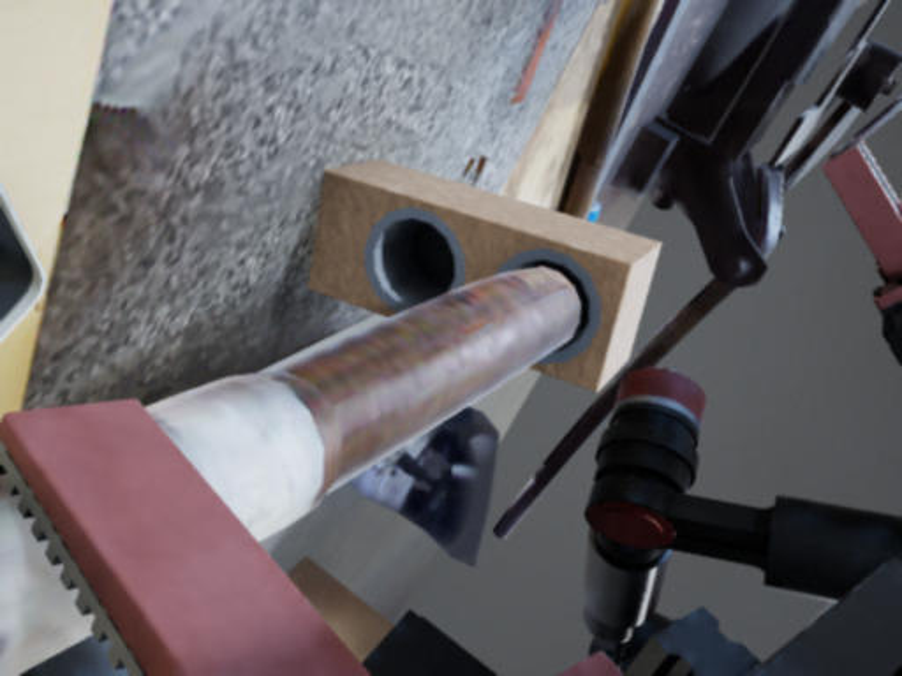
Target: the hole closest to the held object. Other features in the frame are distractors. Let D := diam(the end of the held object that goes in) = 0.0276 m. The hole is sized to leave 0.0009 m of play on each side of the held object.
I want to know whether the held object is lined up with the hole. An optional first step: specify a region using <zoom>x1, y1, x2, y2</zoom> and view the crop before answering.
<zoom>340, 200, 630, 490</zoom>
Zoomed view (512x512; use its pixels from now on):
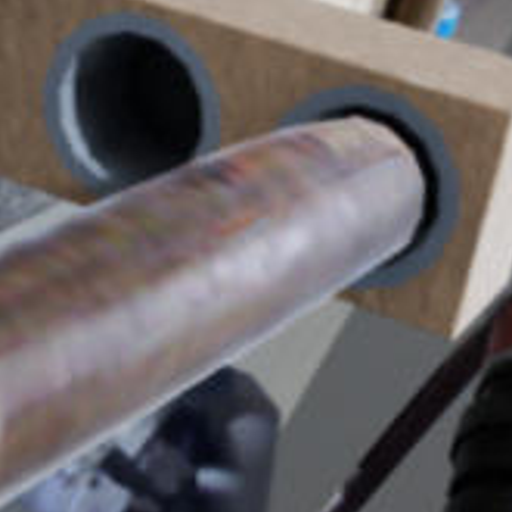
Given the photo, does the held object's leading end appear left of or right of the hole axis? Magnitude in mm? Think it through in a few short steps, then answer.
Leading end at (354, 190), hole at (358, 188)
Gap along the axis ≈ 2.3 mm
Pushed straight in, it lands at (359, 187)
Its miss has a component of 0.7 px right
Scale that way ≈ 5.52 px/mm
Offset = 0.7 / 5.52 = 0.1 mm
Answer: Right, 0.1 mm
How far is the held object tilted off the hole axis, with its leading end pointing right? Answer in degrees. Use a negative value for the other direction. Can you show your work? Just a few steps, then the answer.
Leading end at (354, 190)
50 mm back along its center line: (226, 252)
If it were straight, that would be at (237, 270)
The difference has a component of 11.9 px left
At about 6.36 px/mm, that's 11.9 / 6.36 = 1.9 mm
Its rear end leans asin(1.9 / 50) = 2° that way, so its leading end points right
Answer: 2
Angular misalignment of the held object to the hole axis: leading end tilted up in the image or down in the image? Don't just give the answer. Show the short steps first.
Leading end at (354, 190)
50 mm back along its center line: (226, 252)
If it were straight, that would be at (237, 270)
The difference has a component of 16.5 px up in the image
At about 6.62 px/mm, that's 16.5 / 6.62 = 2.5 mm
Its rear end leans asin(2.5 / 50) = 3° that way, so its leading end points down in the image
Answer: Down
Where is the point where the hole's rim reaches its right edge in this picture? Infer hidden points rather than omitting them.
(440, 198)
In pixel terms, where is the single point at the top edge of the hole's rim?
(360, 104)
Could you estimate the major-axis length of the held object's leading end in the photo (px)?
149 px
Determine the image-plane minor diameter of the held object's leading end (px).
135 px
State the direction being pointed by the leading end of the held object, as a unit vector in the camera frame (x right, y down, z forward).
[0.45, -0.20, 0.87]
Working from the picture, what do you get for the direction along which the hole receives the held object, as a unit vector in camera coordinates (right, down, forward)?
[0.42, -0.26, 0.87]
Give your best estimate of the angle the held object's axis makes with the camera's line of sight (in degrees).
24°
